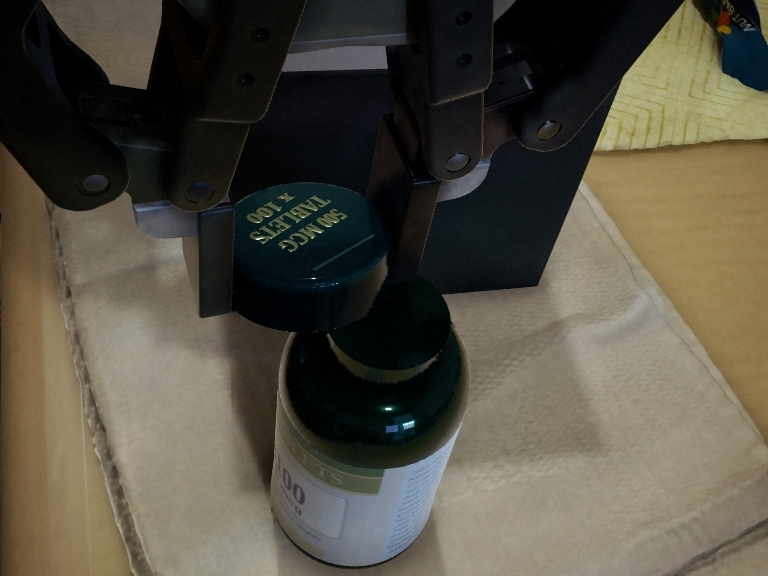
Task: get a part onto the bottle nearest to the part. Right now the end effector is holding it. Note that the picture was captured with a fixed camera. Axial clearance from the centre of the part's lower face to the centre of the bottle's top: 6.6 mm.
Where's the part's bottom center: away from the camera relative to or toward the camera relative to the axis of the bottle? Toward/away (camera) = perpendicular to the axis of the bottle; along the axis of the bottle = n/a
Away
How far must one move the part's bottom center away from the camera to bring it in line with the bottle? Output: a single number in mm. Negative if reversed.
-2.9
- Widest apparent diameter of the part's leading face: 171 px
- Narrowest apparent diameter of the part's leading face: 107 px
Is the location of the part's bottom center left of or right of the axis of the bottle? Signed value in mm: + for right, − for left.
-20.5
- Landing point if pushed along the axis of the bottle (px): (304, 293)
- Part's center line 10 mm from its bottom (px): (305, 242)
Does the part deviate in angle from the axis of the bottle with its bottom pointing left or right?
Right
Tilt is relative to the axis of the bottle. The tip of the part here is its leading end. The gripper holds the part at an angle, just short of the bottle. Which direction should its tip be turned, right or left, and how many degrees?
Left, 6 degrees
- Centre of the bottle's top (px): (388, 315)
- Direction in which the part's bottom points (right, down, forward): [-0.03, 0.77, 0.64]
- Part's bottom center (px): (306, 276)
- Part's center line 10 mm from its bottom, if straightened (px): (308, 249)
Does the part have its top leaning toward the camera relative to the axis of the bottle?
No
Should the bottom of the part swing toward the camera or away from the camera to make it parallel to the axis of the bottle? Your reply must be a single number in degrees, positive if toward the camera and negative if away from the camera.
-12
